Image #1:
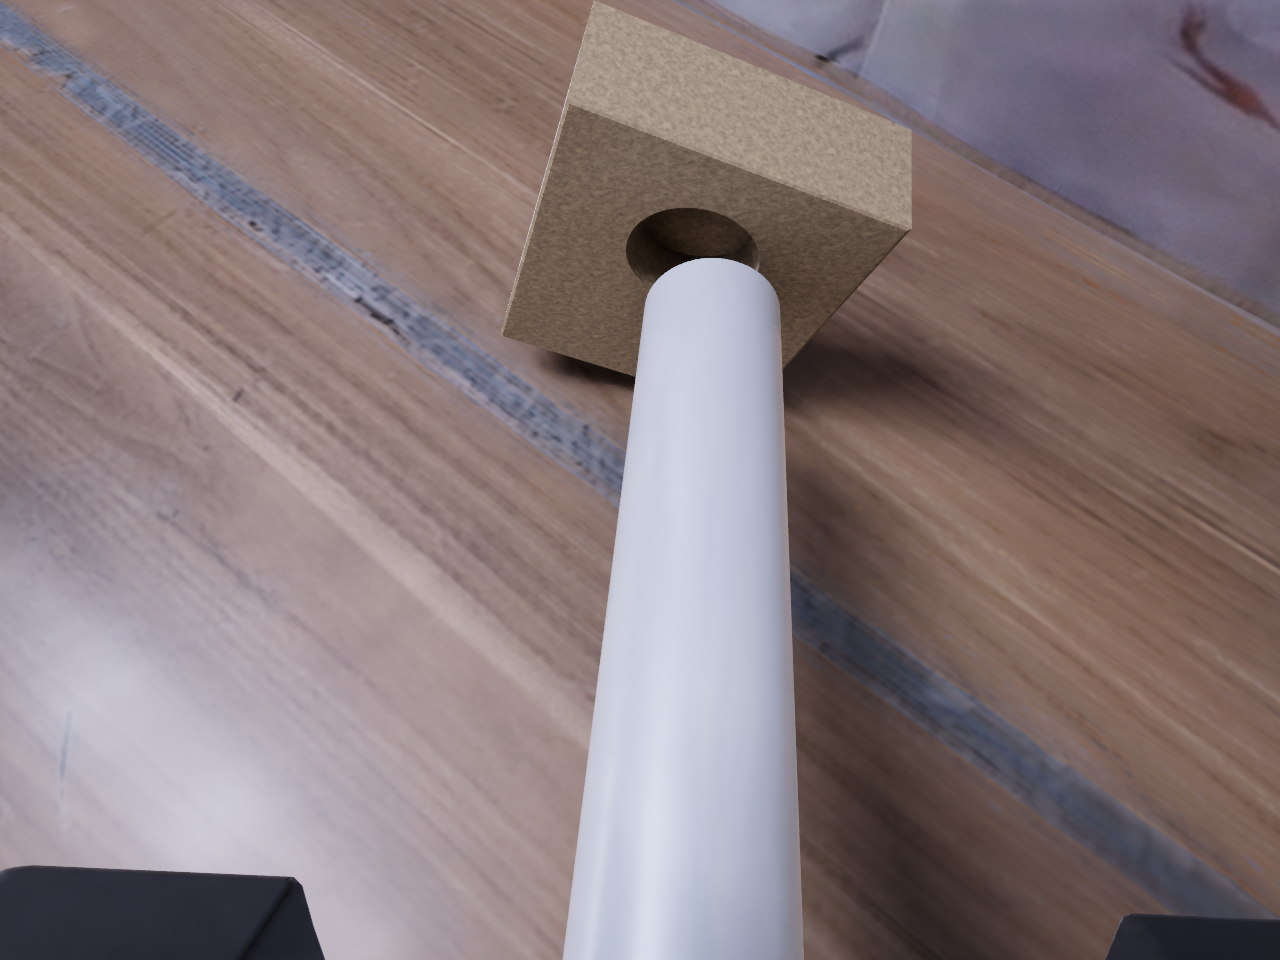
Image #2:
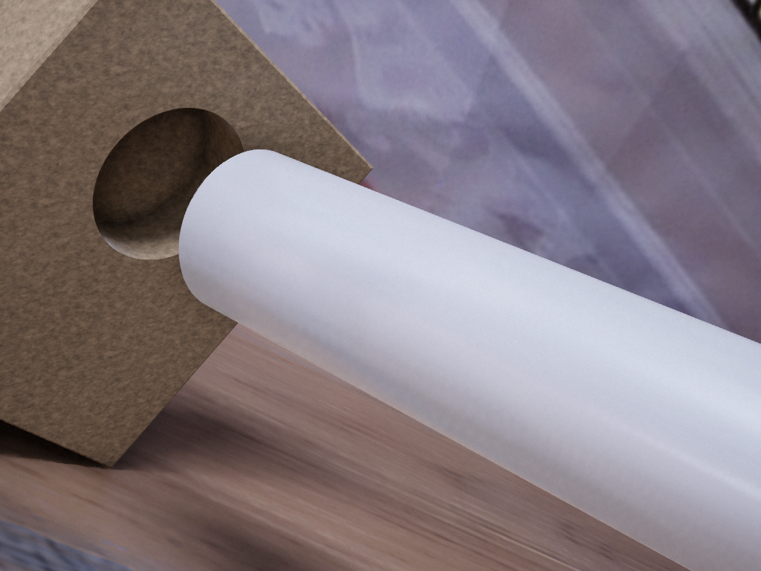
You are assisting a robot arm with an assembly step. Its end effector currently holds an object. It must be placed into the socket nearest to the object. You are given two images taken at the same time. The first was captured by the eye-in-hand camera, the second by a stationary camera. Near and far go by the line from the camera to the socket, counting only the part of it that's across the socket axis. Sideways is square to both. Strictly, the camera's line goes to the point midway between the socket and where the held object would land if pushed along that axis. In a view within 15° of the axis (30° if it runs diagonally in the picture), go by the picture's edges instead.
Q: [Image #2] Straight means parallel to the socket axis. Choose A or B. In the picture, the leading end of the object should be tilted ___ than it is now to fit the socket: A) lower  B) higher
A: B
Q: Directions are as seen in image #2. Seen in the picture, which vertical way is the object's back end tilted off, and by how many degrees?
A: Up, 13°
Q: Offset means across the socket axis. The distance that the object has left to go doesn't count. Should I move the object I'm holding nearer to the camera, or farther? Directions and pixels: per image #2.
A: I should move it nearer.
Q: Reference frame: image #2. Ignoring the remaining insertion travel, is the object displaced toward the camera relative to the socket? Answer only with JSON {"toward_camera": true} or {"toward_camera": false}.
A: {"toward_camera": false}
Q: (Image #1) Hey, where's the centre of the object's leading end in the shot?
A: x=711, y=311
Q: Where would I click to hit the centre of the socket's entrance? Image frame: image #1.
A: x=692, y=258
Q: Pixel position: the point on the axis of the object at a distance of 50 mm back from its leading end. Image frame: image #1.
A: x=706, y=431
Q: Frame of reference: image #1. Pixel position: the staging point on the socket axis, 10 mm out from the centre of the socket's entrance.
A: x=688, y=282
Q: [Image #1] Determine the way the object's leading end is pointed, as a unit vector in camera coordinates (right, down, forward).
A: [0.08, -0.78, 0.62]
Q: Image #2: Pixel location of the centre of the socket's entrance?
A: x=171, y=186
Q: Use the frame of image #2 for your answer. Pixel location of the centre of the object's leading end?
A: x=242, y=228
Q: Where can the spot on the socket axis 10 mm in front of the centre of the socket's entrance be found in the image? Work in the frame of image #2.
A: x=191, y=204
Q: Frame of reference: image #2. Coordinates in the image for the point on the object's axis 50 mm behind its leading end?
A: x=388, y=297
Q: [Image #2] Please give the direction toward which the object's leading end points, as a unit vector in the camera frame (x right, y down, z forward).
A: [-0.72, -0.33, 0.61]
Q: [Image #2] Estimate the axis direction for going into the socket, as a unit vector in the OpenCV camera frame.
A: [-0.60, -0.52, 0.62]
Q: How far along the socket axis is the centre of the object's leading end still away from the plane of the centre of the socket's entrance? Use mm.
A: 21 mm
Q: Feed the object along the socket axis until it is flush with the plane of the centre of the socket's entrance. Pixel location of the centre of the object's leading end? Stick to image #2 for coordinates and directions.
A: x=199, y=189
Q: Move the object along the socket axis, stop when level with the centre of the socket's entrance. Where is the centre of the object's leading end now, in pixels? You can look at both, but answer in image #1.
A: x=718, y=258
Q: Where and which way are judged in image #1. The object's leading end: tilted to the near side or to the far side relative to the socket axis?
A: Far side
